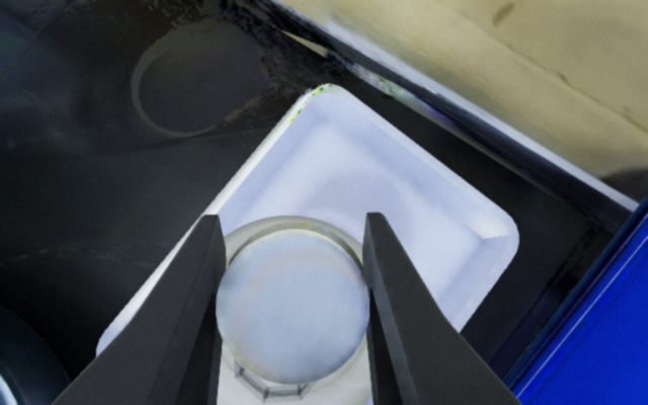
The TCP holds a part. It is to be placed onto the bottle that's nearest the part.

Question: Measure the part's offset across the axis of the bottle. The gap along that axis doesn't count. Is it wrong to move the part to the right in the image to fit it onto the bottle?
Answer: Yes
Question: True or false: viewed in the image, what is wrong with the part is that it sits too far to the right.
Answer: True
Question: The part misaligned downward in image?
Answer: No
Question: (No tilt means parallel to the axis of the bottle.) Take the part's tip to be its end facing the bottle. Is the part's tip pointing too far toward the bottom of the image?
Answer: No
